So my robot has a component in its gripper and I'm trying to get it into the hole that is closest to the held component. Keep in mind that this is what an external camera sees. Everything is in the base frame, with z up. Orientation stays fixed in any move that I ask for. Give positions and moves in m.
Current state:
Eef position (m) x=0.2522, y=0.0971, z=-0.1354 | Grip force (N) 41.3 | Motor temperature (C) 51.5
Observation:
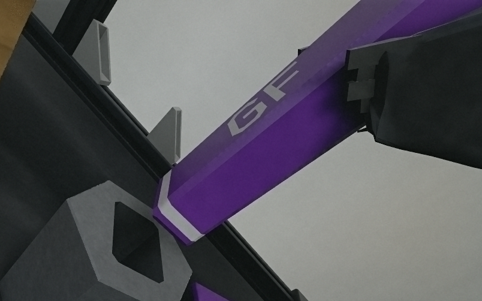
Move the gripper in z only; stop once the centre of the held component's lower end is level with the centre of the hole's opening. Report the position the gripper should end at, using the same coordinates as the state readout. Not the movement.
x=0.2522, y=0.0971, z=-0.1479
